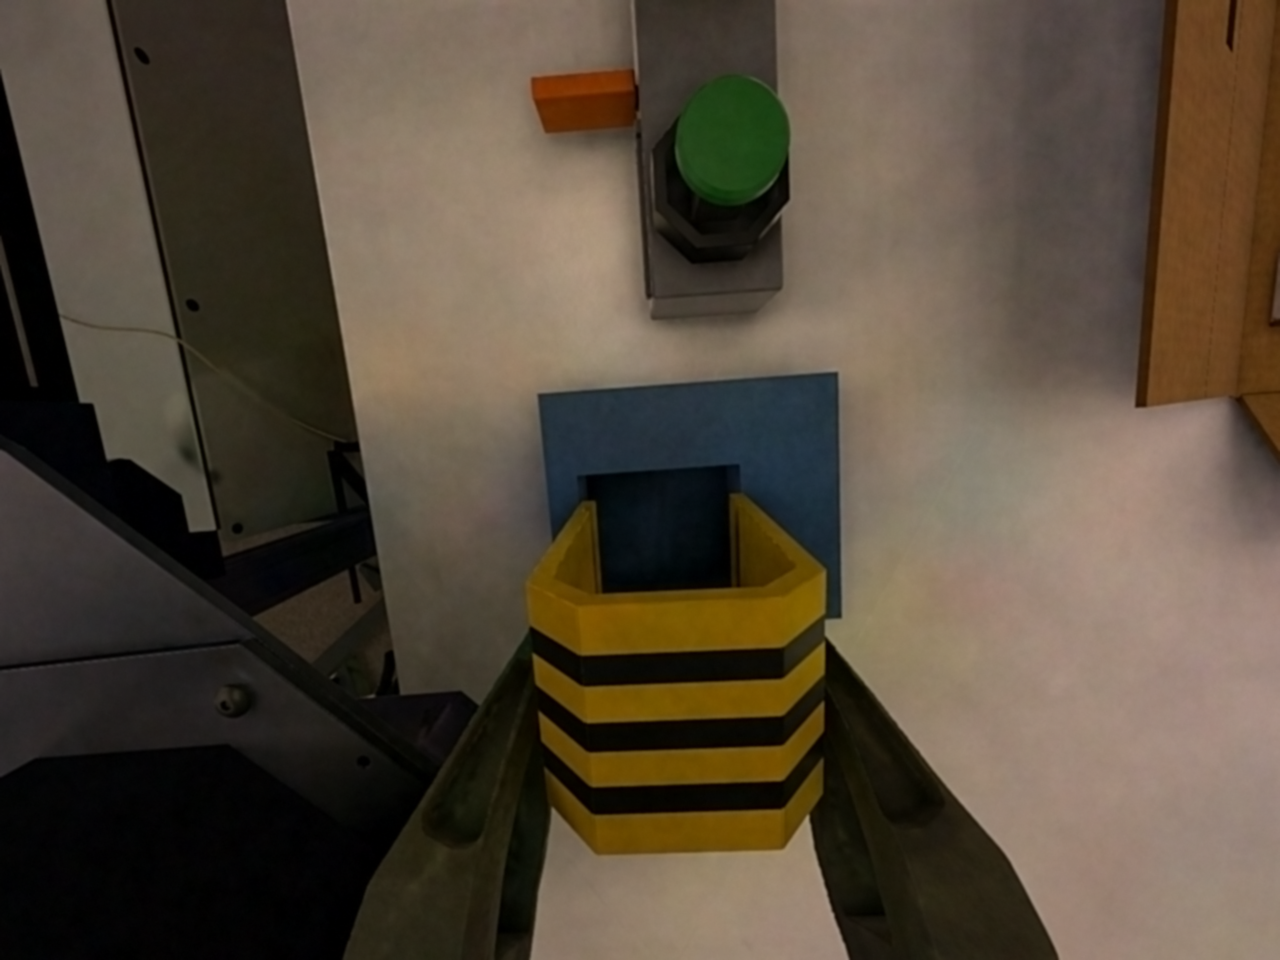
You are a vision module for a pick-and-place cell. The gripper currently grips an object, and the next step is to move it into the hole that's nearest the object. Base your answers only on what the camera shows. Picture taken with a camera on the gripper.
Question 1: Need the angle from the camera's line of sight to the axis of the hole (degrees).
15

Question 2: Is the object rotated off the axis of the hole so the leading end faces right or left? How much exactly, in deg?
1° right

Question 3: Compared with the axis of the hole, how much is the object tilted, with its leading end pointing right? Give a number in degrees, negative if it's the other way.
1

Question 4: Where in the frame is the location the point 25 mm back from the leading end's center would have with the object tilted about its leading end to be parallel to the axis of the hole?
(669, 587)

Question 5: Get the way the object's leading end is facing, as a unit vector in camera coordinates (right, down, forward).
[0.02, -0.16, 0.99]

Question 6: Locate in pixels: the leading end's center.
(665, 562)

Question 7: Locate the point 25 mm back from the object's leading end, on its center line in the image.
(668, 590)

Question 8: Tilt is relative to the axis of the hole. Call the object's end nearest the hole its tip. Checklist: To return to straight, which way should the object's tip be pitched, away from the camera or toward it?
The tip should be pitched 2° away from the camera.

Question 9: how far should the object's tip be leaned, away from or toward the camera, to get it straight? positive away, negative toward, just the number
+2°

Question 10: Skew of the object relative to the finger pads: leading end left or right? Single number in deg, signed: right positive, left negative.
0

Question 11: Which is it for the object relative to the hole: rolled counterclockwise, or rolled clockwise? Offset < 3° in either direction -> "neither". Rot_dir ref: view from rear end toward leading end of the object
neither

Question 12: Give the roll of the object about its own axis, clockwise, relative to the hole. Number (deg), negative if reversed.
1

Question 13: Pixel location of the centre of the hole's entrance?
(662, 537)

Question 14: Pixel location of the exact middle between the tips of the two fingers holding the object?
(669, 595)

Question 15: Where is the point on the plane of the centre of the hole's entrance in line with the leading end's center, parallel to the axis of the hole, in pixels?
(664, 560)

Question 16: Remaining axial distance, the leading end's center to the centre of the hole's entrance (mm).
2.9 mm

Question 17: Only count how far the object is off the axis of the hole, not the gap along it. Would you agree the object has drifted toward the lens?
No

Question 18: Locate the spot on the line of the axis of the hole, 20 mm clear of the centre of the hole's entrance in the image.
(665, 553)
